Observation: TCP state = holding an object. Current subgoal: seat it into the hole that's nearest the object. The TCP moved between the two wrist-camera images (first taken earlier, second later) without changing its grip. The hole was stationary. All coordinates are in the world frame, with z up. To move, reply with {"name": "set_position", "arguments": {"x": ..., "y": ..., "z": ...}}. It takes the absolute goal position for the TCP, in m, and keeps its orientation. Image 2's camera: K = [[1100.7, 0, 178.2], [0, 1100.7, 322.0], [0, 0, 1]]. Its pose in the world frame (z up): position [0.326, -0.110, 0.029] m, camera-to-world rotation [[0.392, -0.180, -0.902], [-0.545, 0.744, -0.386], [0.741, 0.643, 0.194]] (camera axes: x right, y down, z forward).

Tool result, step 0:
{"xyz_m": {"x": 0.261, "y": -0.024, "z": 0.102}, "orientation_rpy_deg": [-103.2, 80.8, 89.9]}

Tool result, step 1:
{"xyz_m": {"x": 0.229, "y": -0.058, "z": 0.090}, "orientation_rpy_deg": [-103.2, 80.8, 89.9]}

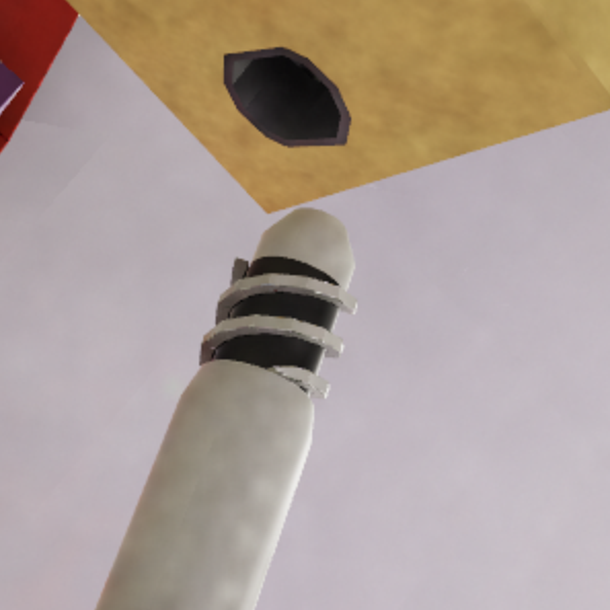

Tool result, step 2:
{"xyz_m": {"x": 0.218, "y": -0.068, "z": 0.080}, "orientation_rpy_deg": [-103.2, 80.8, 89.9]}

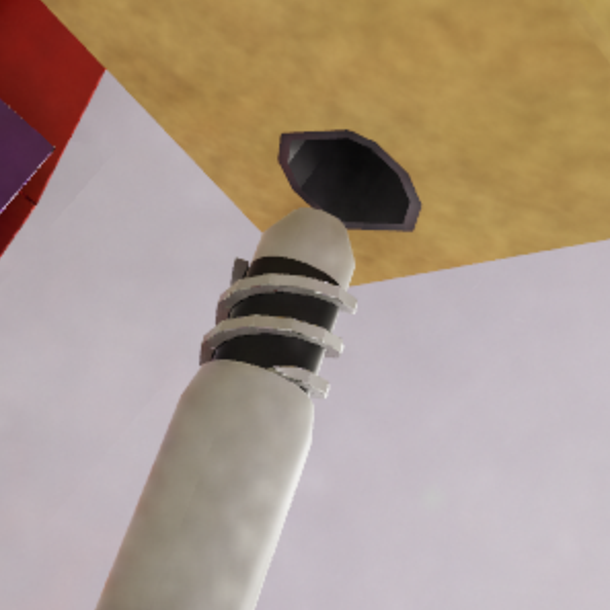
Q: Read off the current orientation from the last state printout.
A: [-103.2, 80.8, 89.9]
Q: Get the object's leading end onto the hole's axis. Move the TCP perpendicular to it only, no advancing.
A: {"name": "set_position", "arguments": {"x": 0.218, "y": -0.068, "z": 0.080}}
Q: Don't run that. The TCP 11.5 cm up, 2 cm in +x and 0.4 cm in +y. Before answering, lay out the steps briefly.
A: Now at {"x": 0.218, "y": -0.068, "z": 0.080}
Move by {"x": 0.020, "y": 0.004, "z": 0.115}
x: 0.218 + 0.020 = 0.238
y: -0.068 + 0.004 = -0.064
z: 0.080 + 0.115 = 0.195
Answer: {"name": "set_position", "arguments": {"x": 0.238, "y": -0.064, "z": 0.195}}
